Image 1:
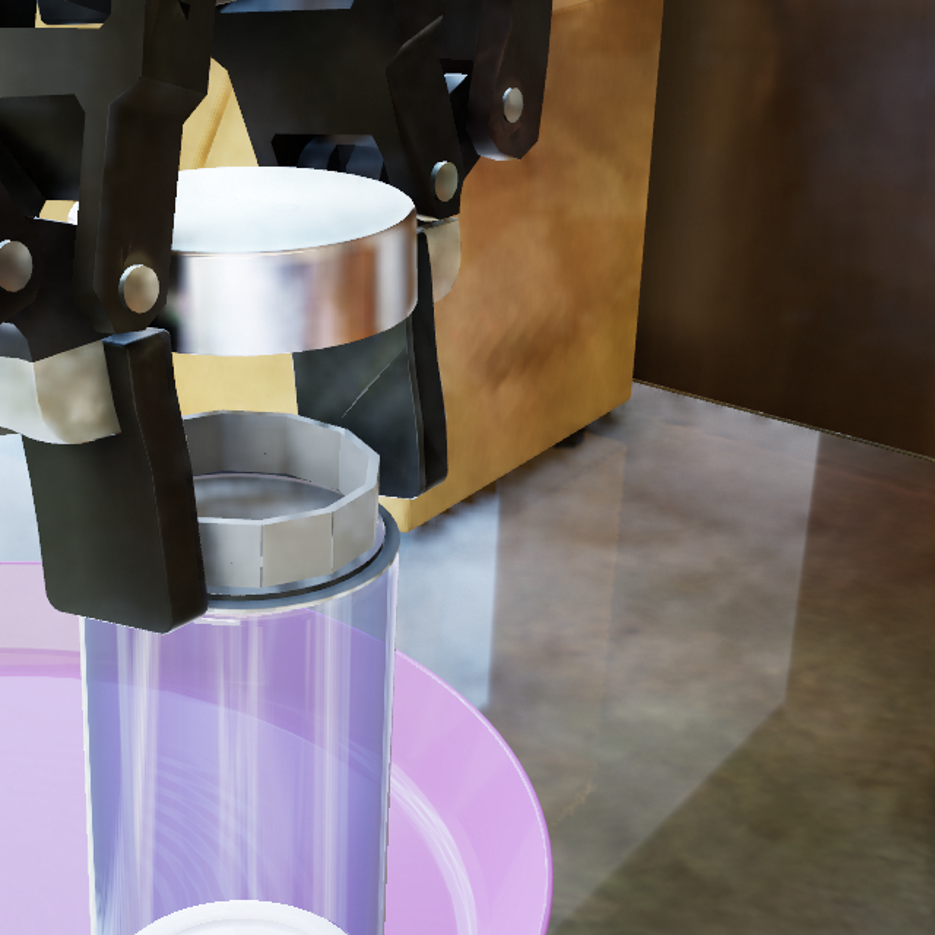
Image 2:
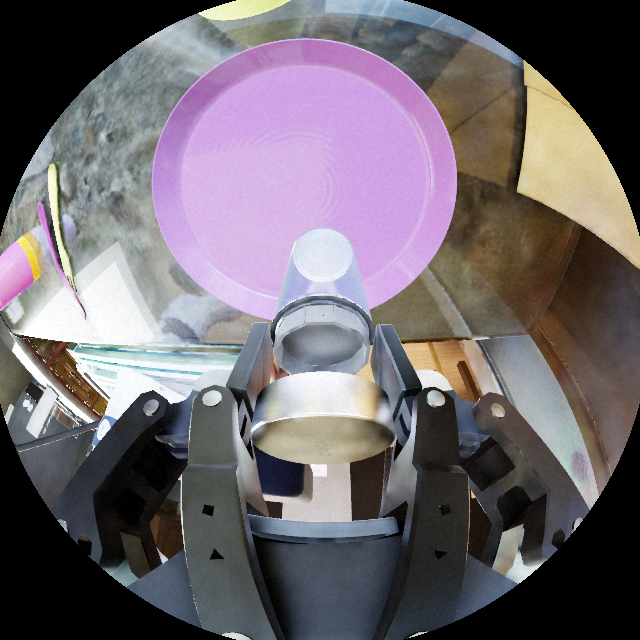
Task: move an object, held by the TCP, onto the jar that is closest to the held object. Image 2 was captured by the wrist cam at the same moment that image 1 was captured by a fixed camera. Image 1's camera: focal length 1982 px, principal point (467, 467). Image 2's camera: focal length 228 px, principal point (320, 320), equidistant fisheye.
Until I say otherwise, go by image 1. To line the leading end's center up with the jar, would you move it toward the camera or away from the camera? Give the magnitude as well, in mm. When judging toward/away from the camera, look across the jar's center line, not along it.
away, 0.2 mm
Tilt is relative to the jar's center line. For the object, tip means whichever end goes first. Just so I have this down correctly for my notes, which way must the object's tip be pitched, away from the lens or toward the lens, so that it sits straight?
Away
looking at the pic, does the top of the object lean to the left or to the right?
left
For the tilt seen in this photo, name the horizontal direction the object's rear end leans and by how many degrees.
Left, 2.3°
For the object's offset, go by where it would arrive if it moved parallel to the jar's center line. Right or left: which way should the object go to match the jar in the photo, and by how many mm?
Left, 0.8 mm
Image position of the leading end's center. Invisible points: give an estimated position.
(246, 301)
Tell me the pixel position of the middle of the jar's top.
(240, 463)
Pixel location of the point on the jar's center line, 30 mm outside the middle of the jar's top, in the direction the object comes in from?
(240, 245)
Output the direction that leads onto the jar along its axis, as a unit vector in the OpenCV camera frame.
[-0.05, 0.91, 0.41]
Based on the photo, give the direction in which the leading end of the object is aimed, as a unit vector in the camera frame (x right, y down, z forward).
[-0.01, 0.93, 0.38]
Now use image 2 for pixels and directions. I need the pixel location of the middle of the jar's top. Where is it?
(322, 357)
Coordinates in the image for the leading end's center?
(322, 411)
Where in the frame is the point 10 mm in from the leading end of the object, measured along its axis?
(322, 439)
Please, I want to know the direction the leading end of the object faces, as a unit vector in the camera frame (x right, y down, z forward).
[0.01, -0.62, 0.78]
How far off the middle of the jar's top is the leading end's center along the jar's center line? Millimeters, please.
22.7 mm
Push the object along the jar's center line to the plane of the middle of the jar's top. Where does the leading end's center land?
(323, 358)
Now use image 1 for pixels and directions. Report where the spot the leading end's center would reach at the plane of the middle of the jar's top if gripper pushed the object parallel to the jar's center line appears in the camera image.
(246, 464)
